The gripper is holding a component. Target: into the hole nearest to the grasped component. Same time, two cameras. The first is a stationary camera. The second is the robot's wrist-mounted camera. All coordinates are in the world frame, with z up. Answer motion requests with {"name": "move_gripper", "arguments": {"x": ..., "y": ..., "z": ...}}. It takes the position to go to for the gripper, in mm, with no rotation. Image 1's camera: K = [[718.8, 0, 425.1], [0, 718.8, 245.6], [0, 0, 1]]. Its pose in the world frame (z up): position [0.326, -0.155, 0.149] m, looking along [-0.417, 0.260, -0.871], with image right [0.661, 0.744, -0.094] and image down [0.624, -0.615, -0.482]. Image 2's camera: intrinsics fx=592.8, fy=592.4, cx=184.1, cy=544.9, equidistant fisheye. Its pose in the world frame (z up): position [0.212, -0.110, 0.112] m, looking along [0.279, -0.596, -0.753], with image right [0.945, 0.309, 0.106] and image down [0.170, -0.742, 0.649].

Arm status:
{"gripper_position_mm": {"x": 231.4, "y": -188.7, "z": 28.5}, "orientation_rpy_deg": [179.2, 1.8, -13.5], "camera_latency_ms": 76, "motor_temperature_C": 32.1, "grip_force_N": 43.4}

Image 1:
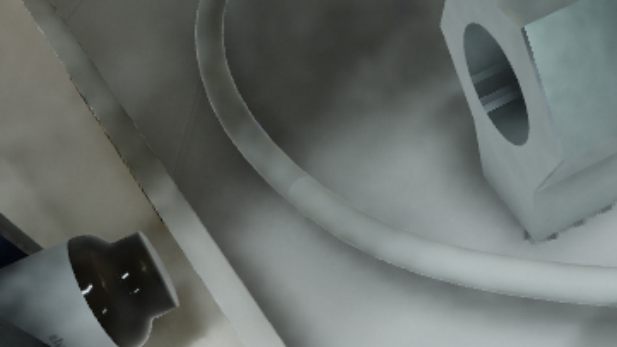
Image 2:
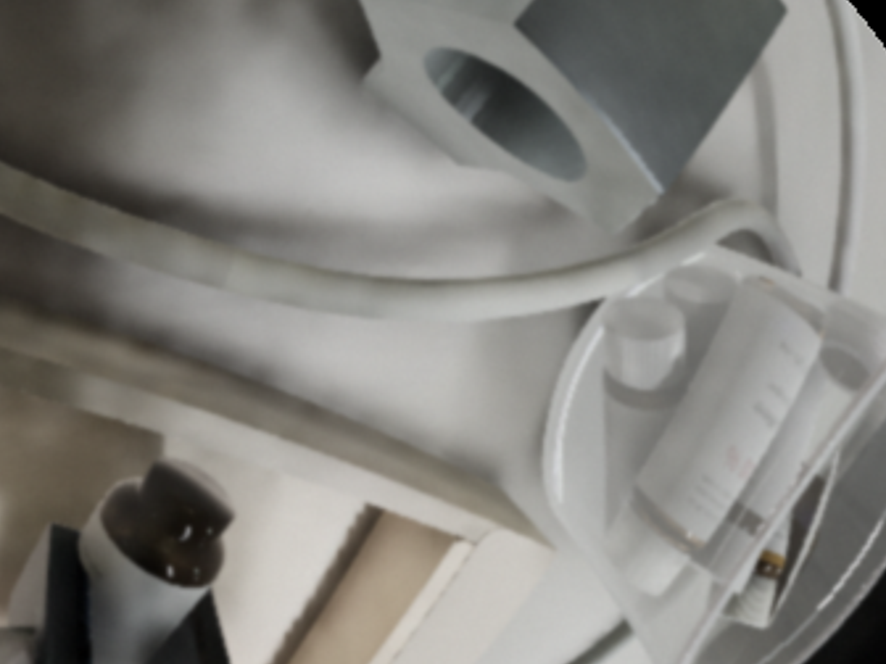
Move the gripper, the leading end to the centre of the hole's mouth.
{"name": "move_gripper", "arguments": {"x": 248.9, "y": -117.5, "z": 34.6}}
